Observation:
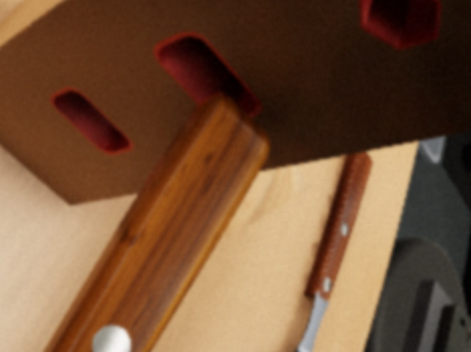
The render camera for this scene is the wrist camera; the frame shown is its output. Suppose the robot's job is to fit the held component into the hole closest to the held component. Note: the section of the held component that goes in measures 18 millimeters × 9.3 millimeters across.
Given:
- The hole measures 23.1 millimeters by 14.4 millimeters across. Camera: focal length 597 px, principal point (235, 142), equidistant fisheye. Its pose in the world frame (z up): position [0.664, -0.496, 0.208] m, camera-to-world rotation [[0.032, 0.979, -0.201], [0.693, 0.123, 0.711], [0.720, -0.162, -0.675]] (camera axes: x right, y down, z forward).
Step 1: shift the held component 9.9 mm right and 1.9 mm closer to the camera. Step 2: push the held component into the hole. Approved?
No. That move goes the wrong way. Swing the held component's tail end 4 deg right and 5 deg closer to the camera, pivoting on its leading end. Roll it 10 deg clockwise, as seen from its tail end. Move the held component 9.9 mm left and 1.9 mm closer to the camera. Then push it straight in.
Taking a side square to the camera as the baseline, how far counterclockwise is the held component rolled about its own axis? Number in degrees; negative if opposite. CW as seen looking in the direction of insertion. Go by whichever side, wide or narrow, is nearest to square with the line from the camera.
-21
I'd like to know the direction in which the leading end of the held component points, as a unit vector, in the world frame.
[-0.82, 0.57, 0.11]
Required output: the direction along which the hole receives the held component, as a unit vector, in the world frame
[-0.83, 0.56, 0.00]
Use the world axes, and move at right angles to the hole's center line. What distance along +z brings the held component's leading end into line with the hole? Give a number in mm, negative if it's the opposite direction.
-3.6
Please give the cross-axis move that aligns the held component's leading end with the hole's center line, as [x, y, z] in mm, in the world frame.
[-5.2, -7.8, -3.6]
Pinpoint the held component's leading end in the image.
(241, 114)
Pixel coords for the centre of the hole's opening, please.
(207, 80)
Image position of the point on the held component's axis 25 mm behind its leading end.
(184, 208)
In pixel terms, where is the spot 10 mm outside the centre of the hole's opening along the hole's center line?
(188, 113)
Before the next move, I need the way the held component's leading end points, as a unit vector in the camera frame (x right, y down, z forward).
[0.45, -0.75, 0.49]
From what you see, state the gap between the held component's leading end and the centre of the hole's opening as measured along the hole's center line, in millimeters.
2.5
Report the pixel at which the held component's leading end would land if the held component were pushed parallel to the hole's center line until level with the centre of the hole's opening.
(245, 106)
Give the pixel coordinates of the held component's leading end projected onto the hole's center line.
(202, 88)
